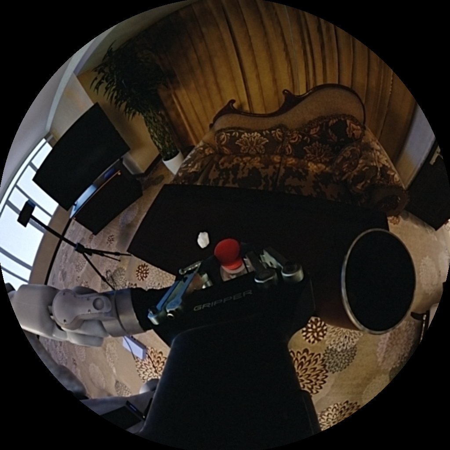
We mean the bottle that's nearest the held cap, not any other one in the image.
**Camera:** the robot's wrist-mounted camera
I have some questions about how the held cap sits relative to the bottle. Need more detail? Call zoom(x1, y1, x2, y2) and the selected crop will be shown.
zoom(170, 220, 270, 320)
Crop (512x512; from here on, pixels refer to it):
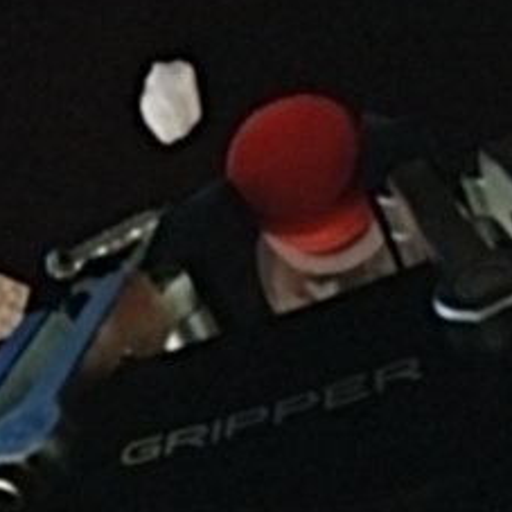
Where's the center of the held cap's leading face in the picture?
(314, 186)
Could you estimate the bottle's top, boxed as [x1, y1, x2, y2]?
[260, 143, 392, 270]
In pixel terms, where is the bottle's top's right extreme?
(393, 199)
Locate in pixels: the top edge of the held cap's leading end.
(314, 125)
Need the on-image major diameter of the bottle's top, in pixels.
135 px
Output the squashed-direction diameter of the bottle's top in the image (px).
124 px
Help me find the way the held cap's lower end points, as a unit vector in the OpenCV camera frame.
[0.29, 0.53, 0.80]
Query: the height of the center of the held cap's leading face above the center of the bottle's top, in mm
13.3 mm
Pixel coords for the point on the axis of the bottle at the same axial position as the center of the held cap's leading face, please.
(313, 188)
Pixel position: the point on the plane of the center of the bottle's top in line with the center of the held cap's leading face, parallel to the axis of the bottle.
(326, 203)
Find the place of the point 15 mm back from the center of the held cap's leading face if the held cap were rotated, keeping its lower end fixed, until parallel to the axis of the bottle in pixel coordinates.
(298, 163)
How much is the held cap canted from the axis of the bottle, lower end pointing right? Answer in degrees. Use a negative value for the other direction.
2
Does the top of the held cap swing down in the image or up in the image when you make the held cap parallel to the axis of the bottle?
down
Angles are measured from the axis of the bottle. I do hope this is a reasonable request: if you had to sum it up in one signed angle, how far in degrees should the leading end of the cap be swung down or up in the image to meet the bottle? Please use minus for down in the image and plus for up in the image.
+3°
